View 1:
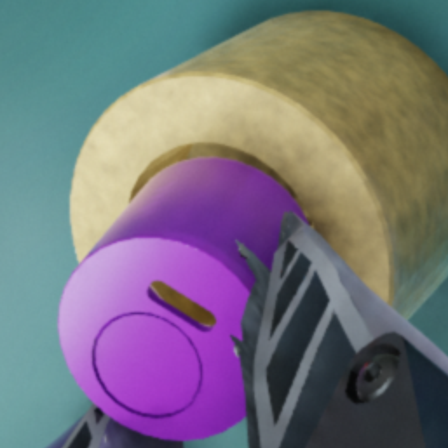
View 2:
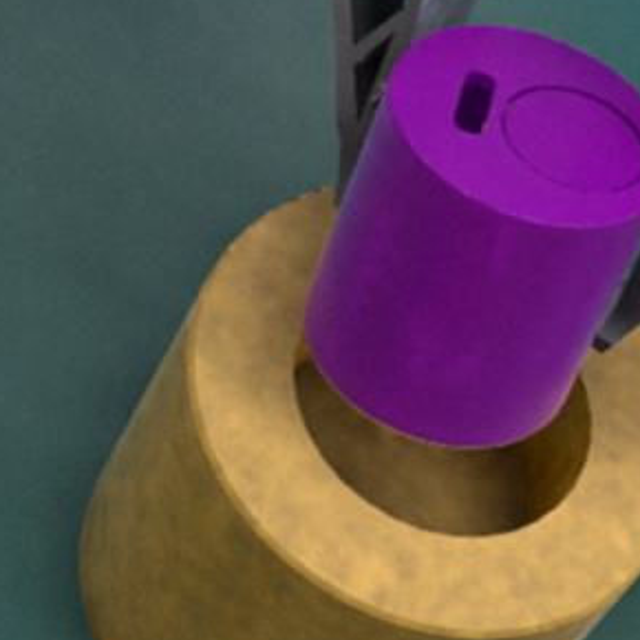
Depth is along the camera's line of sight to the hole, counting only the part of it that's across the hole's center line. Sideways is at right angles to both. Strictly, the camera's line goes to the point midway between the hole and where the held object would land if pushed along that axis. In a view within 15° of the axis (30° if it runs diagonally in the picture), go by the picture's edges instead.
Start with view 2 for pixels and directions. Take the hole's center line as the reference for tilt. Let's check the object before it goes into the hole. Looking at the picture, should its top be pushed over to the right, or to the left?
Right

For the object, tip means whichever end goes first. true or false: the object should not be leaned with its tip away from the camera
false

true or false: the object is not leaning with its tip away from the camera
true

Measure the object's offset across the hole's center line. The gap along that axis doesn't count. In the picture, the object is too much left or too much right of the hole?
Too much left
